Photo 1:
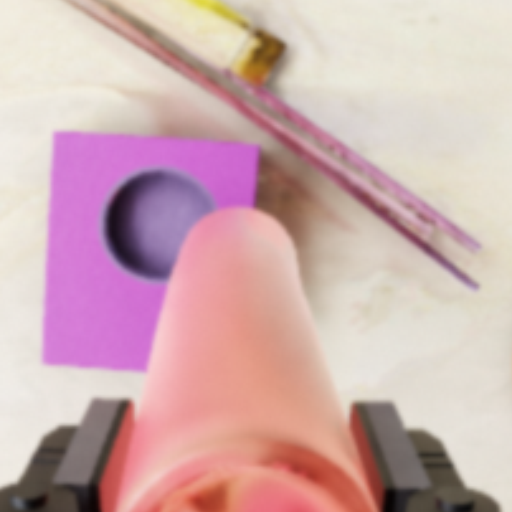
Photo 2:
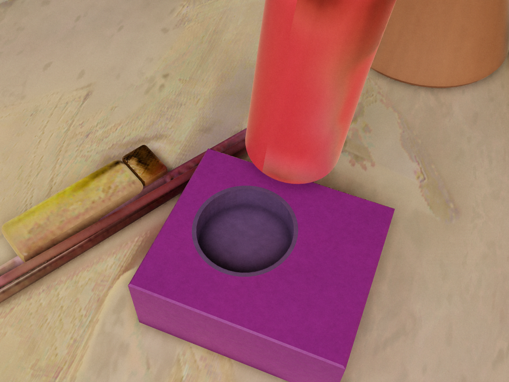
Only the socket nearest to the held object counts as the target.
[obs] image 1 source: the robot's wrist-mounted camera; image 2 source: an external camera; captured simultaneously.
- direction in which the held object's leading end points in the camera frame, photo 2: [-0.11, 0.56, 0.82]
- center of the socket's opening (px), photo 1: (159, 225)
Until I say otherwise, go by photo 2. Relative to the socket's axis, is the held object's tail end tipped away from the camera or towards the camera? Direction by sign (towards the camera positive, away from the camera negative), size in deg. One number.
1
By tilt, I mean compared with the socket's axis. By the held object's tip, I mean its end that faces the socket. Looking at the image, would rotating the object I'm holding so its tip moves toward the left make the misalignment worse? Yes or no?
Yes
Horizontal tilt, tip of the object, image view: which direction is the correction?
Right
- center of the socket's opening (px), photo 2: (245, 228)
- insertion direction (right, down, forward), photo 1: [0.00, -0.22, 0.98]
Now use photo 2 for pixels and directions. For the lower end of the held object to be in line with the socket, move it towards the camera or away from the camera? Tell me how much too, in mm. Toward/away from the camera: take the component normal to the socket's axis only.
24.0 mm towards
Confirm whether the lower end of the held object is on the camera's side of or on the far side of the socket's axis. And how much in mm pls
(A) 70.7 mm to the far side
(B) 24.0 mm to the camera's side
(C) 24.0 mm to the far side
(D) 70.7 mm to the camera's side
C
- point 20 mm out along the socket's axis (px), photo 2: (246, 198)
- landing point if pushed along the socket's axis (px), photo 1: (237, 254)
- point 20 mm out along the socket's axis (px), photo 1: (155, 230)
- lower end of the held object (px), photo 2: (292, 145)
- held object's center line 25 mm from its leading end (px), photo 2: (304, 100)
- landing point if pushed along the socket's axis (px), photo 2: (288, 183)
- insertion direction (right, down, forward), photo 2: [-0.03, 0.59, 0.81]
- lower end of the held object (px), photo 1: (238, 262)
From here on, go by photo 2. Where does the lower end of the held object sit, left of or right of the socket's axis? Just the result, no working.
right
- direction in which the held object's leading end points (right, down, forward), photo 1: [0.00, -0.30, 0.95]
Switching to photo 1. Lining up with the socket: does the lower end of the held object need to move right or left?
left
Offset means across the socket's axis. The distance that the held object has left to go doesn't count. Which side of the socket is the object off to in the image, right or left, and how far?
Right, 26.8 mm
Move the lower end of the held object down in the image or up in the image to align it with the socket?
up
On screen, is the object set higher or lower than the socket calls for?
lower
